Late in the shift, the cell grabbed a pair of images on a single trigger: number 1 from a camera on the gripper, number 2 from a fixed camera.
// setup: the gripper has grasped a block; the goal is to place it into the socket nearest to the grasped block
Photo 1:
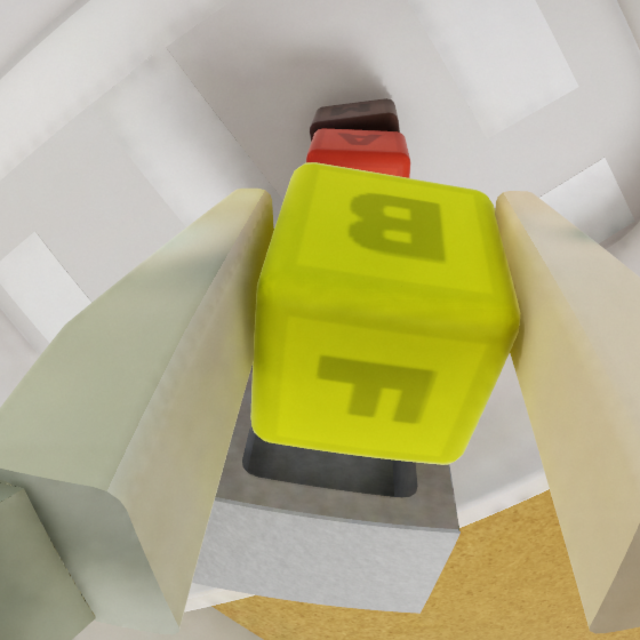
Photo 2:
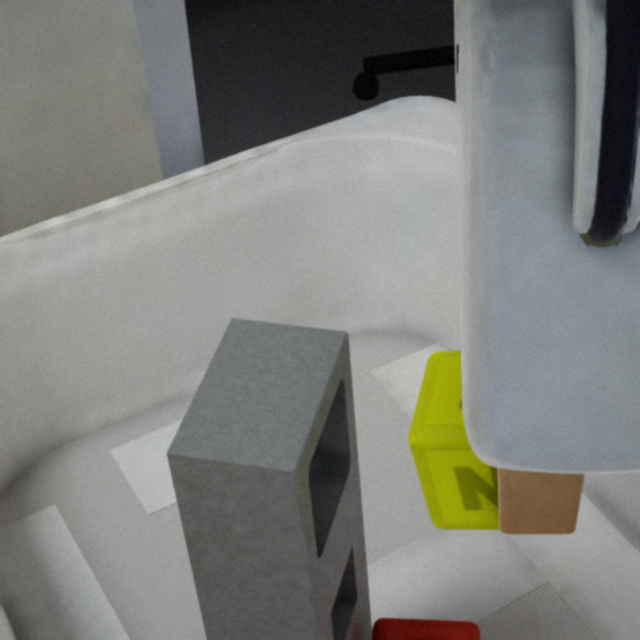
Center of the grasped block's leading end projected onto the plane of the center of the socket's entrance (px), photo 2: [325, 425]
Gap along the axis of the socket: 27.7 mm

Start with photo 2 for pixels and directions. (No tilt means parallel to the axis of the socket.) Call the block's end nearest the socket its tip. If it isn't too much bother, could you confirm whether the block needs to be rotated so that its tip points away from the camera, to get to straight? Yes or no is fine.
No

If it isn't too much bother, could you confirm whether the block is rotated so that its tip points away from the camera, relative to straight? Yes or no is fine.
Yes
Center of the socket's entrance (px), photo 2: [330, 468]
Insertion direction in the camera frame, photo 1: [-0.21, 0.92, 0.34]
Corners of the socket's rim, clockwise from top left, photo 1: [264, 367], [408, 391], [419, 499], [239, 473]
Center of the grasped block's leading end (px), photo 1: [360, 384]
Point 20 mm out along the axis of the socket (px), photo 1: [348, 360]
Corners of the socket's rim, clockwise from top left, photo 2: [343, 373], [351, 466], [318, 564], [307, 470]

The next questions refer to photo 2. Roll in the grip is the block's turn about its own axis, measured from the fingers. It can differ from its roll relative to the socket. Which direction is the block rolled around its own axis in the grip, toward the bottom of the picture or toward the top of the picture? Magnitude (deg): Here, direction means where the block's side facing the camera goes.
1° up
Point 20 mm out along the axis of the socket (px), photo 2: [403, 478]
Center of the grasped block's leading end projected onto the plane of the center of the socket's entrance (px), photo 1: [335, 486]
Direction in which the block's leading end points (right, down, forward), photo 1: [-0.18, 0.84, 0.51]
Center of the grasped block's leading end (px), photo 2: [428, 439]

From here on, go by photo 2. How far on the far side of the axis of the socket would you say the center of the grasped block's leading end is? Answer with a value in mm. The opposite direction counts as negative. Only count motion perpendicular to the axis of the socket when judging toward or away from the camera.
-13.6

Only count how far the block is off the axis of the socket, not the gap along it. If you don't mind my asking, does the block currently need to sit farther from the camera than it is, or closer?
farther

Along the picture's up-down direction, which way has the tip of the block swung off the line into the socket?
Downward

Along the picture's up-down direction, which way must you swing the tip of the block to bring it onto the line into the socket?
Upward
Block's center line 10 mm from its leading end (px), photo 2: [466, 439]
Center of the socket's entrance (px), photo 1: [333, 429]
